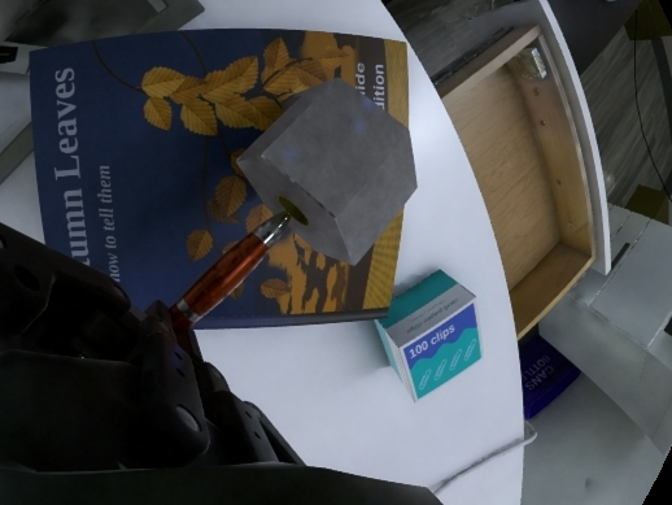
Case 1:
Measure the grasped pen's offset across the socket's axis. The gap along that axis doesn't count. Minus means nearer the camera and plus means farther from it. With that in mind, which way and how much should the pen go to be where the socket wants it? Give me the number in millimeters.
-5.4 mm

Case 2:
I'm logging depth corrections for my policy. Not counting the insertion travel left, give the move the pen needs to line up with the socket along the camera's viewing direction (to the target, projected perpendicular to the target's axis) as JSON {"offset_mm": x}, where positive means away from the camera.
{"offset_mm": -5.4}

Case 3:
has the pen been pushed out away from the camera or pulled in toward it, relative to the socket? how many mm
pushed out away from the camera, 5.4 mm

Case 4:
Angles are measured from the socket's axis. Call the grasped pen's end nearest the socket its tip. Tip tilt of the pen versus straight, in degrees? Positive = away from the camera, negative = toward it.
-8°

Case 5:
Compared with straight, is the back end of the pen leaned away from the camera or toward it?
Away from the camera

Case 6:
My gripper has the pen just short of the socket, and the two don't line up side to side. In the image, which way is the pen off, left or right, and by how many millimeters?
Left, 0.8 mm

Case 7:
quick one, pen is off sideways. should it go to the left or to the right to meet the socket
to the right

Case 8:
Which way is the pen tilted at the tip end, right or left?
Right

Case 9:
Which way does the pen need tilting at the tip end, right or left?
Left

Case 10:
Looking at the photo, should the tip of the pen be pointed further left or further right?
It should be pointed further left.
